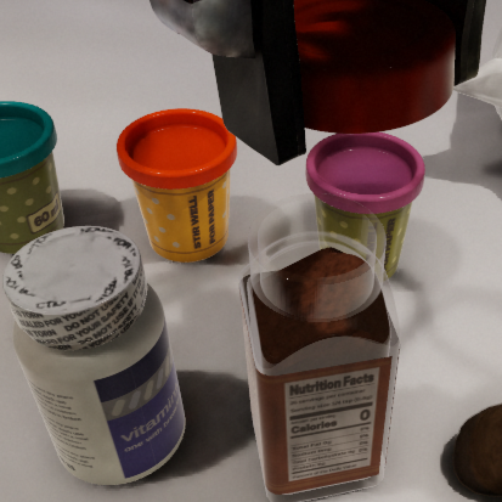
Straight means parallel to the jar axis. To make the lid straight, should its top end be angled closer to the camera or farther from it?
It should be angled closer to the camera.

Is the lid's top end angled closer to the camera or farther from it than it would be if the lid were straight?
It's angled farther from the camera.

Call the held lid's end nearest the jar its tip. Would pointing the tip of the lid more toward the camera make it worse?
Yes

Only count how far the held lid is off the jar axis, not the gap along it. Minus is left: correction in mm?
-8.6 mm

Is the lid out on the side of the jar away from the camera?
No

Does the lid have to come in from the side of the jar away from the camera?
No

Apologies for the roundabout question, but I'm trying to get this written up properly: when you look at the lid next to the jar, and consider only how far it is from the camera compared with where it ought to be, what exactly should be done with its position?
Move it farther from the camera

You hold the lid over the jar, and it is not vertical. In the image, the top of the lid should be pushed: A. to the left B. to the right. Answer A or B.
B
